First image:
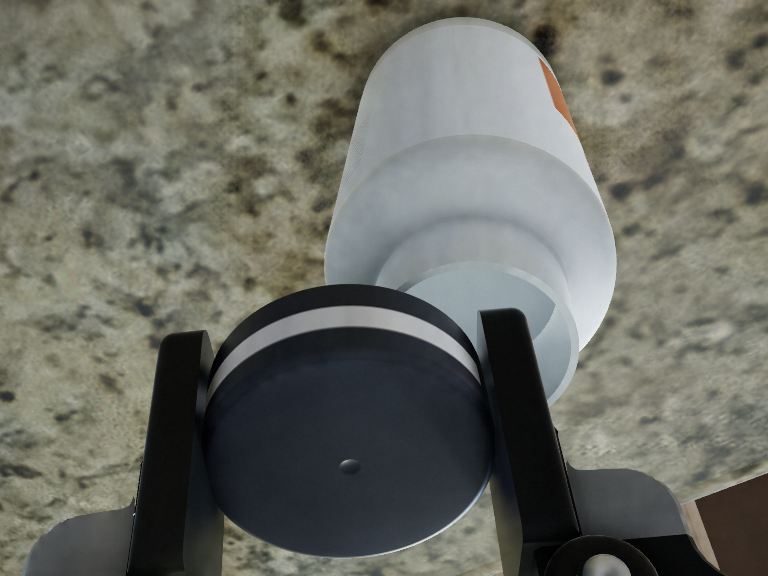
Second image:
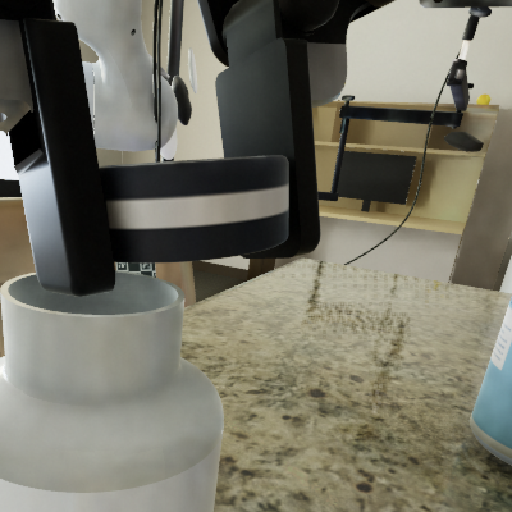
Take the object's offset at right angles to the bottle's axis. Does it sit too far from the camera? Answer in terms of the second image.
Yes.
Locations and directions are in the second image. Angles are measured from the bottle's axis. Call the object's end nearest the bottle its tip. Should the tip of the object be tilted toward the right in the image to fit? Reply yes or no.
no
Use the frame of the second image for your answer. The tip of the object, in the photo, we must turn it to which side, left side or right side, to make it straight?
left
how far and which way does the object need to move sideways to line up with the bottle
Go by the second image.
15.7 mm left
